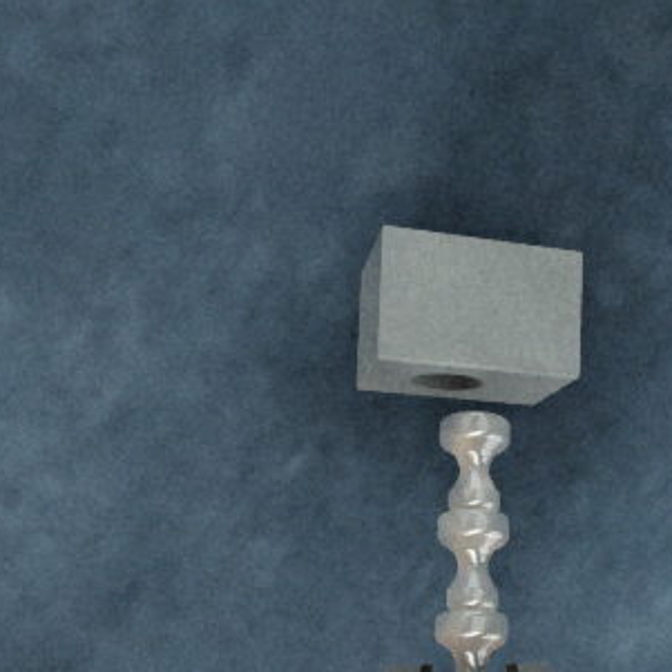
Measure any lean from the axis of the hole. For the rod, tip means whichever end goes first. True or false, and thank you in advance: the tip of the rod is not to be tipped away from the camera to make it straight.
True

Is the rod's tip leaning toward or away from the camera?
It's leaning away from the camera.

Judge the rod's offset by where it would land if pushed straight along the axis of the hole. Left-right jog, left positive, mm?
4.8 mm

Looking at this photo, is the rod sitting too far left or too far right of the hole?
It's sitting too far right.

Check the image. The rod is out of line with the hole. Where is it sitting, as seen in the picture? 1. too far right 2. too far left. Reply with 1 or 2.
1
